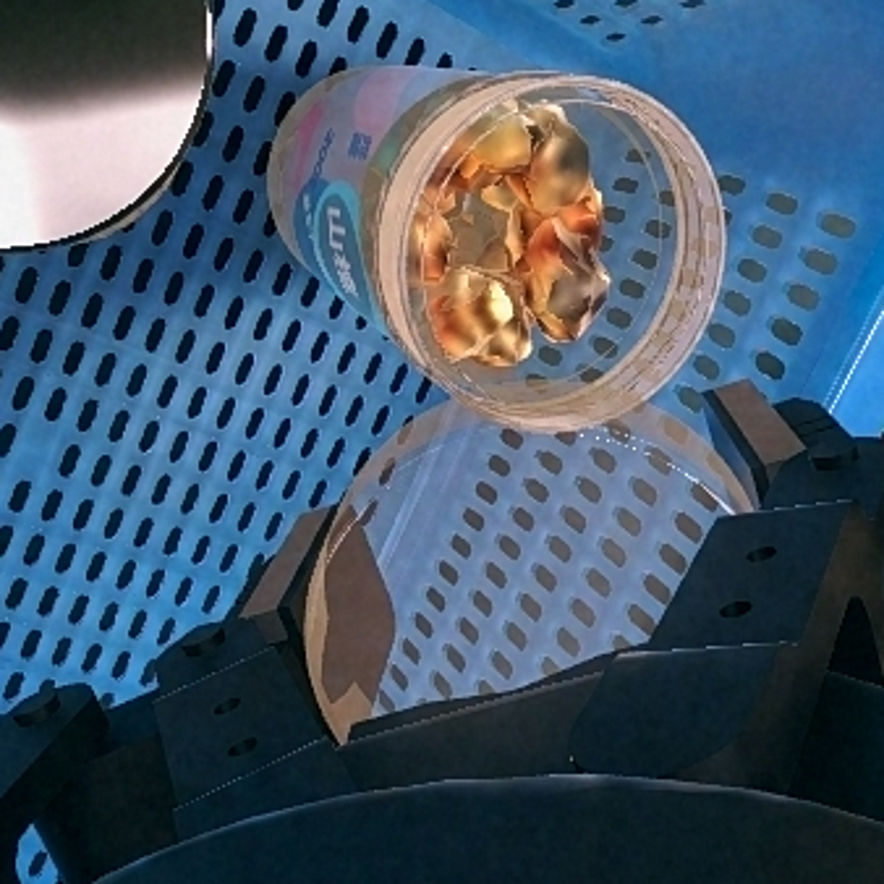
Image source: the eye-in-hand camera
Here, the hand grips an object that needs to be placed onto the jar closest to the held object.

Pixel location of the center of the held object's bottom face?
[544, 593]

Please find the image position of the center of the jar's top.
[571, 263]

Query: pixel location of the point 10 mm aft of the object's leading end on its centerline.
[544, 630]

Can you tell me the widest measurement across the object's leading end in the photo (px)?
442

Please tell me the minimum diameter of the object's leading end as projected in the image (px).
399

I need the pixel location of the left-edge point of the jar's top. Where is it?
[398, 274]

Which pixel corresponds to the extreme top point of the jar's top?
[575, 73]

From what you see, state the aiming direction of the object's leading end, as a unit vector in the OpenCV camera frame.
[0.03, -0.36, 0.93]

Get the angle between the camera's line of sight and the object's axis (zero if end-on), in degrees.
26

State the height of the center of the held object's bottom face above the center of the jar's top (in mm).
47

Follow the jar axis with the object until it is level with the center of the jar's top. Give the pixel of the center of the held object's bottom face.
[431, 473]

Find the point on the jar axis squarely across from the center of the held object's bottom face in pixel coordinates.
[725, 327]

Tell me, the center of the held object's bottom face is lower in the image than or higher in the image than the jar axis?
lower

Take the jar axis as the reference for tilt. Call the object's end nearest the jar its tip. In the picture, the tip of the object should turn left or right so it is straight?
left

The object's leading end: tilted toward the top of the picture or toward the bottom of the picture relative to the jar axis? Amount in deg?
0 degrees
